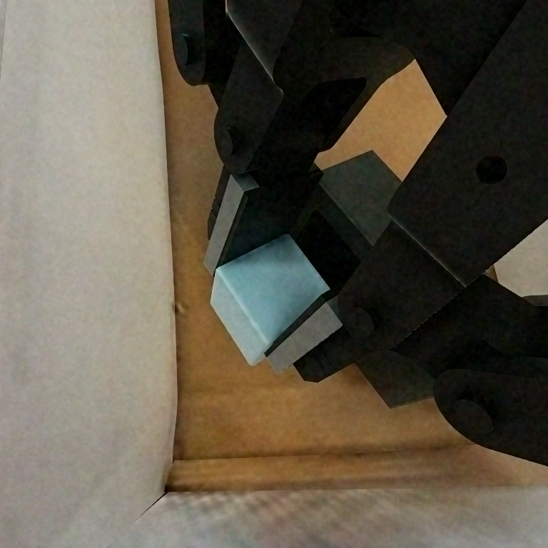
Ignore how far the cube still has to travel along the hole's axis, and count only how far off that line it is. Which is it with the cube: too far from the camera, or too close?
Too far from the camera, 4.6 mm.
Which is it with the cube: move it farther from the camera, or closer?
Move it closer to the camera, 4.6 mm.
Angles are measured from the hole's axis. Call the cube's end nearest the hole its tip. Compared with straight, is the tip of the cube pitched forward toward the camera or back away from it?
The tip is pitched forward toward the camera.
